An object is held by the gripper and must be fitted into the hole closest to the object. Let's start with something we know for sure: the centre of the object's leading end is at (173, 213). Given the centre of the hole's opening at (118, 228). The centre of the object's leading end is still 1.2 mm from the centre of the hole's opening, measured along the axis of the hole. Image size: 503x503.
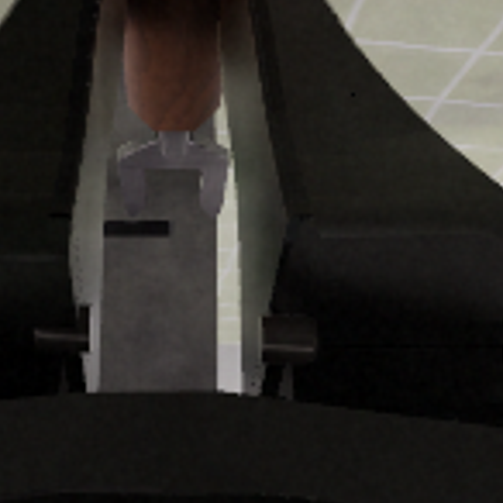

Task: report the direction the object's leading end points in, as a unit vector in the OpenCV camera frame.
[0.02, 0.33, 0.94]
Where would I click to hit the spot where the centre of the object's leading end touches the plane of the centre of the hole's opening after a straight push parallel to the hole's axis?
(173, 215)
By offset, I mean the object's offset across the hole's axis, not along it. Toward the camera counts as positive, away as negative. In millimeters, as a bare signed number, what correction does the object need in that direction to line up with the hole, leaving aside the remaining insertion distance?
2
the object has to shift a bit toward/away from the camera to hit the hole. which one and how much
toward, 2 mm
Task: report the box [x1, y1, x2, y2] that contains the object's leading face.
[128, 208, 217, 219]
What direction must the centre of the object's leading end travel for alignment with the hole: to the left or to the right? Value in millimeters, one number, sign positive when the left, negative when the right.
+14
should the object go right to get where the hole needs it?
no
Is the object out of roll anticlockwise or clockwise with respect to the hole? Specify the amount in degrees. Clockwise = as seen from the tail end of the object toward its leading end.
0°
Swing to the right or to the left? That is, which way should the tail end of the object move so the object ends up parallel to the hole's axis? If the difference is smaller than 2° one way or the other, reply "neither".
neither
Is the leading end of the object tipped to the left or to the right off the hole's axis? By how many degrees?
1° left
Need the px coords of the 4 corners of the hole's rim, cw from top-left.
(68, 220), (169, 220), (169, 236), (67, 236)
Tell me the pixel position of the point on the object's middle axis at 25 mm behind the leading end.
(173, 179)
